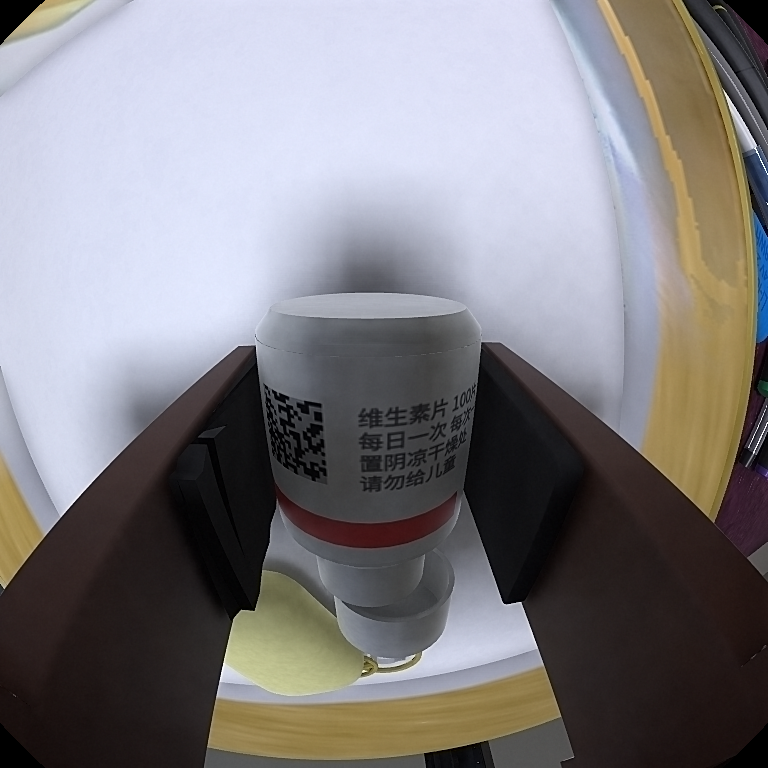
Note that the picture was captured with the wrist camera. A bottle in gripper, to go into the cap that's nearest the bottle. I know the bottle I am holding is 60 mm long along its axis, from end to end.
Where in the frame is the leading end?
(370, 565)
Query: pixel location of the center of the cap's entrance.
(393, 574)
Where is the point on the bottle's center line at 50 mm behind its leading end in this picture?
(368, 360)
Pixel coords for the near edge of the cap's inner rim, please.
(394, 618)
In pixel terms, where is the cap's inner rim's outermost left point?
(337, 573)
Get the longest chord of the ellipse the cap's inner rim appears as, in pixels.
112 px
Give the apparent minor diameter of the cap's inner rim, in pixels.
78 px
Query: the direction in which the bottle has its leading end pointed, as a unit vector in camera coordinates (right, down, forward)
[-0.01, 0.94, 0.35]
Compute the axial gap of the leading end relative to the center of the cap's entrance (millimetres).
4.6 mm
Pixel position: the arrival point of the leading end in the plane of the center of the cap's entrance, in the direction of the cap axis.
(371, 577)
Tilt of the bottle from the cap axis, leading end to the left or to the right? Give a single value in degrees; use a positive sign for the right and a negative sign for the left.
0
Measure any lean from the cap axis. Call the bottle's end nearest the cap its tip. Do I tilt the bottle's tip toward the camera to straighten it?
Yes.
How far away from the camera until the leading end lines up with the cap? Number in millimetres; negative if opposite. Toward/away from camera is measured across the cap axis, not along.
1.2
